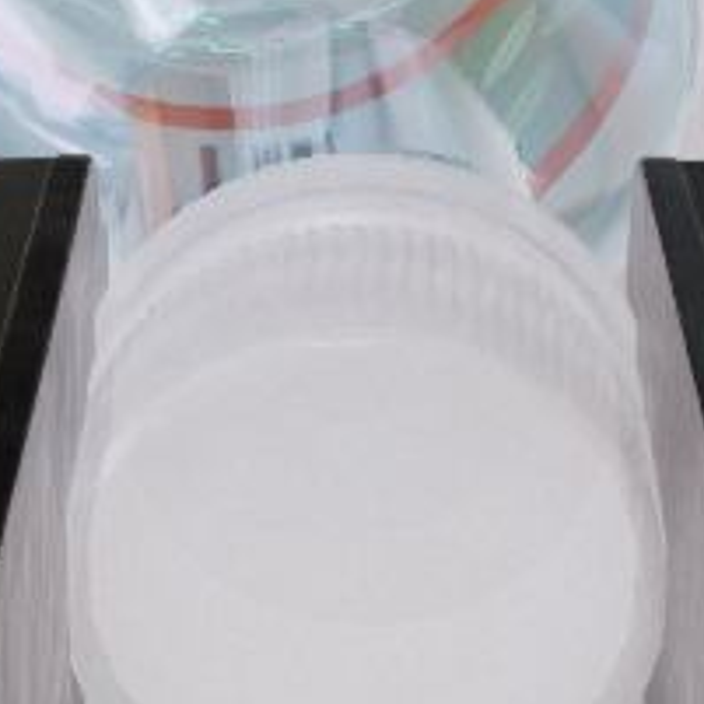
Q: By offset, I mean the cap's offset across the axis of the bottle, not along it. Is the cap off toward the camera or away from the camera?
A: toward the camera

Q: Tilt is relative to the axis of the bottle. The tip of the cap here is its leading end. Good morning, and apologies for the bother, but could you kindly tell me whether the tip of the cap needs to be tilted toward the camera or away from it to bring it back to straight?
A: Toward

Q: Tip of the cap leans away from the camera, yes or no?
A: Yes

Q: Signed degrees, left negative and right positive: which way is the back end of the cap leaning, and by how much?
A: -7°

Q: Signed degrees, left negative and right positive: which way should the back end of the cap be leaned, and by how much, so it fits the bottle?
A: +7°
